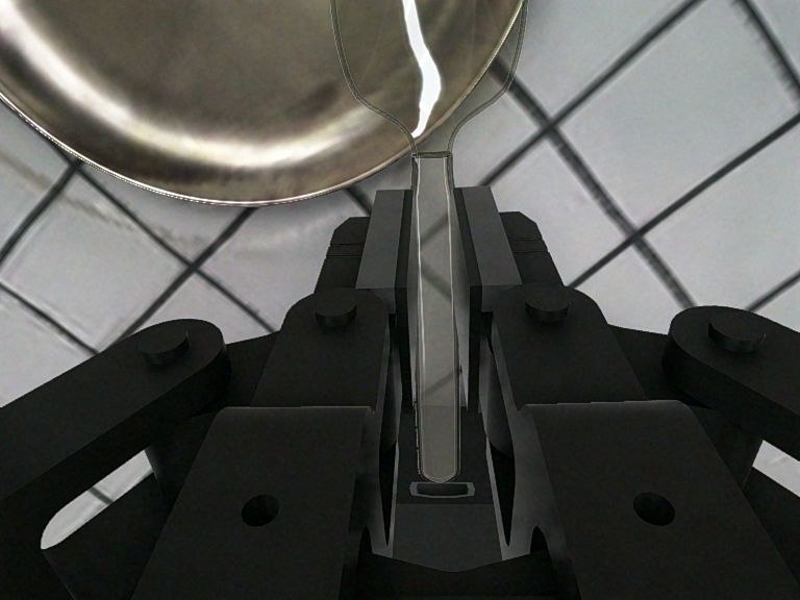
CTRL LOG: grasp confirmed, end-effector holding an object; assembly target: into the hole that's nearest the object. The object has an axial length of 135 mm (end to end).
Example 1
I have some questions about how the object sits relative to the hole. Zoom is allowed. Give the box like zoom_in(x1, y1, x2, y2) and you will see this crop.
zoom_in(360, 360, 510, 510)
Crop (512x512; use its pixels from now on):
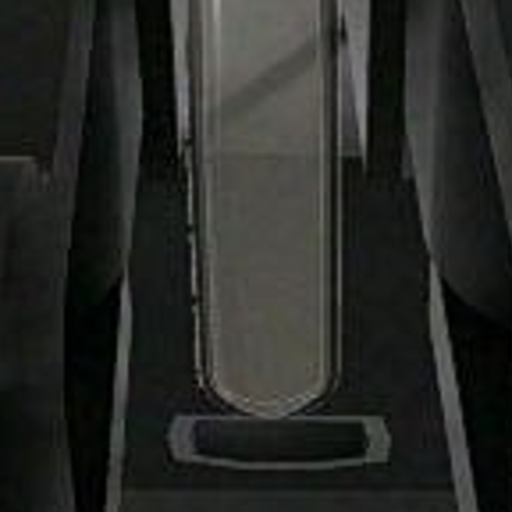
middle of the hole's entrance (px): (279, 441)
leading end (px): (270, 418)
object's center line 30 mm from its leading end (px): (261, 108)
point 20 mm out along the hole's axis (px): (280, 226)
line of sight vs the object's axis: 42 degrees
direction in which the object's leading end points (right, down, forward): [0.06, 0.86, 0.50]

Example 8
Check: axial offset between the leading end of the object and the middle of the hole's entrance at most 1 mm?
yes
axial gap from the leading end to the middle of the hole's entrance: 1 mm
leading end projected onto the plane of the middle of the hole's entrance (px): (270, 423)
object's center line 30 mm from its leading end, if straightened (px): (270, 86)

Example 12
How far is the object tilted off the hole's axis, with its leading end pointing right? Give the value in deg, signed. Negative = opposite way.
1

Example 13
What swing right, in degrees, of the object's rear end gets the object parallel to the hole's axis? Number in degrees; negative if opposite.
1

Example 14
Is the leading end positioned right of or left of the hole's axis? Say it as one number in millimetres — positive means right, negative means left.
-1

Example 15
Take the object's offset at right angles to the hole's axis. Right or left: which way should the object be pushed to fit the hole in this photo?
It should be pushed to the right.

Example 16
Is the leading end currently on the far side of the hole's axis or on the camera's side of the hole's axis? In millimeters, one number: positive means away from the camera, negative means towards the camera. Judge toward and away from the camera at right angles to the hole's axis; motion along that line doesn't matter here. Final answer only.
2

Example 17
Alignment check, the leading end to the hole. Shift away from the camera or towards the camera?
towards

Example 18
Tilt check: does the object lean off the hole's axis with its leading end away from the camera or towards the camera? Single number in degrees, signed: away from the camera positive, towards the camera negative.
5

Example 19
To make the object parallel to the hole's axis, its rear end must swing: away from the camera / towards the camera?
away
